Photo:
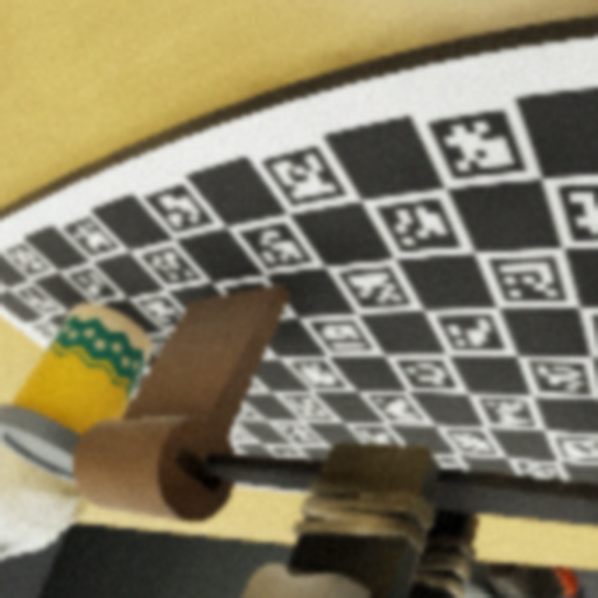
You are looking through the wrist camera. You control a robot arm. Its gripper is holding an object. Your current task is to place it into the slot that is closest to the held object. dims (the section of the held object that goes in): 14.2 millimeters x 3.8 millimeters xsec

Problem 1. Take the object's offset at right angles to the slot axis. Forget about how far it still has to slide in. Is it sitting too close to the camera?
No

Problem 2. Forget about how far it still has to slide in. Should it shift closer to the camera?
Yes

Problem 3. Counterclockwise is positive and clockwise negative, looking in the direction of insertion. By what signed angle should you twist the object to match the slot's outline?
-7°

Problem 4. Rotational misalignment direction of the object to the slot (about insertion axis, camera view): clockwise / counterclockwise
counterclockwise

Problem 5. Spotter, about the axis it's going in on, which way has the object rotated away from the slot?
Counterclockwise
